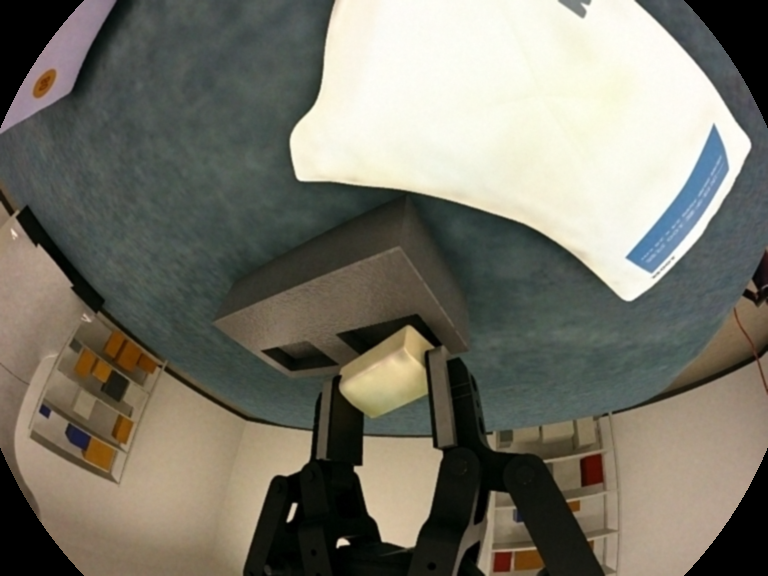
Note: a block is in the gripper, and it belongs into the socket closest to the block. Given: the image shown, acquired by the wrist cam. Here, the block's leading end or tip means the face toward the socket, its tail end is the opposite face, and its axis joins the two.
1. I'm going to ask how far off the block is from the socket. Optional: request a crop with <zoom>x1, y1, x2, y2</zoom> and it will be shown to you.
<zoom>290, 260, 520, 490</zoom>
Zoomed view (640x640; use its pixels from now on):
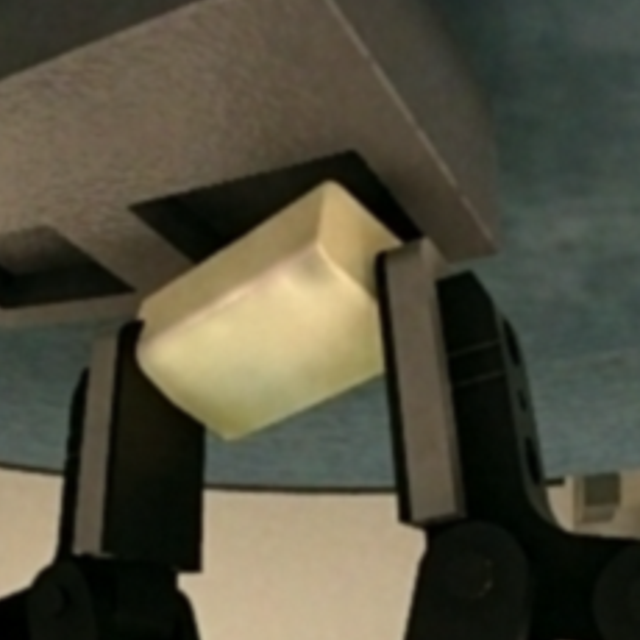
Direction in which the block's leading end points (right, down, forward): [0.15, -0.50, 0.85]
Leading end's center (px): (284, 285)
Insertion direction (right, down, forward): [0.13, -0.74, 0.66]
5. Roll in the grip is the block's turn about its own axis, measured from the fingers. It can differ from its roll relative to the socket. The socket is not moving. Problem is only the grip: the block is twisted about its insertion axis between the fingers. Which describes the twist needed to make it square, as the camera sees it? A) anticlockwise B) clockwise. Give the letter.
B
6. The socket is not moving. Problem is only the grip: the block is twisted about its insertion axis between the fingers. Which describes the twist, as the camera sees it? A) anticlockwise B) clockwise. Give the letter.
A
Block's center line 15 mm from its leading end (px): (271, 357)
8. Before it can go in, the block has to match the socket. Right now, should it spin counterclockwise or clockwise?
clockwise
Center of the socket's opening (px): (275, 225)
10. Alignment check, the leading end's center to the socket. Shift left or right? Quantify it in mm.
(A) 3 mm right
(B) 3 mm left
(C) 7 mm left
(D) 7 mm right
B
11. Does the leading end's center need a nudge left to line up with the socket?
Yes
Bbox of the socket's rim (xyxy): [124, 149, 428, 280]
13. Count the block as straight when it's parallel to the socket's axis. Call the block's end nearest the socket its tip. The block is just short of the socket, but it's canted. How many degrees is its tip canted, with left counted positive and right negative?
-2°
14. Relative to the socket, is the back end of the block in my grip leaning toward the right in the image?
No
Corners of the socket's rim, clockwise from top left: (124, 205), (355, 149), (428, 241), (215, 280)
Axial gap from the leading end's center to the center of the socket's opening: 11 mm
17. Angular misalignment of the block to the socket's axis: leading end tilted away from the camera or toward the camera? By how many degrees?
Away, 18 deg
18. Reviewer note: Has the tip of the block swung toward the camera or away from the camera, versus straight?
The tip has swung 18° away from the camera.
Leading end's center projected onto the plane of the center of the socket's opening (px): (292, 225)
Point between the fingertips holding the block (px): (278, 344)
